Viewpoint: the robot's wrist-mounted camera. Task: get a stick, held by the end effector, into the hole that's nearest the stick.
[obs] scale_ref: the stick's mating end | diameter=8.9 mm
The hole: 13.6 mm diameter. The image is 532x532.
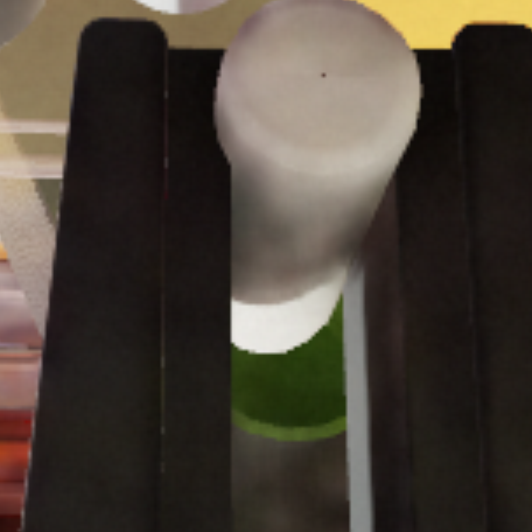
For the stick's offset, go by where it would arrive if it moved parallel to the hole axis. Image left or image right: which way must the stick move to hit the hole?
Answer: Image right
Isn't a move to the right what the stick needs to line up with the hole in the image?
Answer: Yes
